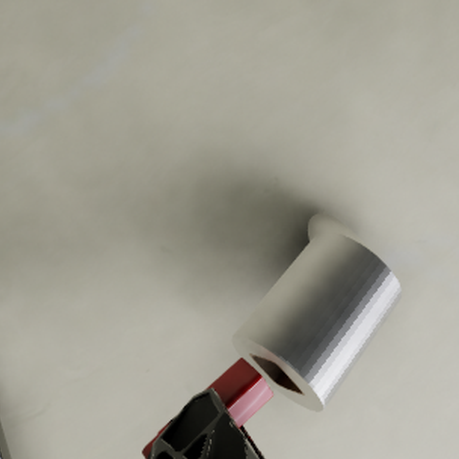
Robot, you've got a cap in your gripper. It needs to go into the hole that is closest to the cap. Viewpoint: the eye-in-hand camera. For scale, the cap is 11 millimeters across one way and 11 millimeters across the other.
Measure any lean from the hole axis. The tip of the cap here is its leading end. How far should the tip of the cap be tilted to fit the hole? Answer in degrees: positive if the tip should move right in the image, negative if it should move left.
-9.6°

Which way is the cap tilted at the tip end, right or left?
Right

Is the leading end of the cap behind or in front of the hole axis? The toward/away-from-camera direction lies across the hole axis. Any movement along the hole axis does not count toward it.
in front

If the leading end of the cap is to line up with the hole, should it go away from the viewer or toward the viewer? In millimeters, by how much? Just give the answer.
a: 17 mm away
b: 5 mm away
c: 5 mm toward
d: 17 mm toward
b

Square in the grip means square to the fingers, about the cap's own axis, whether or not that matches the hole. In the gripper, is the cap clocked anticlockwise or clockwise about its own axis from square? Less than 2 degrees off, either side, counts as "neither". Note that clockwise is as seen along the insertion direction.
clockwise

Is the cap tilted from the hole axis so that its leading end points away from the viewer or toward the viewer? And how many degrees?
4.8 degrees toward

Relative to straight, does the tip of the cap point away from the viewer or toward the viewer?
toward

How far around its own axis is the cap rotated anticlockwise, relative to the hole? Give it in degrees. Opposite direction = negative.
-17.1

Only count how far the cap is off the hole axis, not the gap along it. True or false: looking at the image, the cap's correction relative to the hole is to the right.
True

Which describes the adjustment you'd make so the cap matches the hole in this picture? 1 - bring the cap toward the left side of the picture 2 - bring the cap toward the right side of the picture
2
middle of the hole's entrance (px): (276, 374)
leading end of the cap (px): (257, 375)
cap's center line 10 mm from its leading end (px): (230, 401)
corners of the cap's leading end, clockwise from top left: (239, 354), (261, 374), (276, 397), (254, 376)
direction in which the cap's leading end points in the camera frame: [0.72, -0.60, 0.35]
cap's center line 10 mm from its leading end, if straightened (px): (234, 405)
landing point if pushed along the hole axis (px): (268, 362)
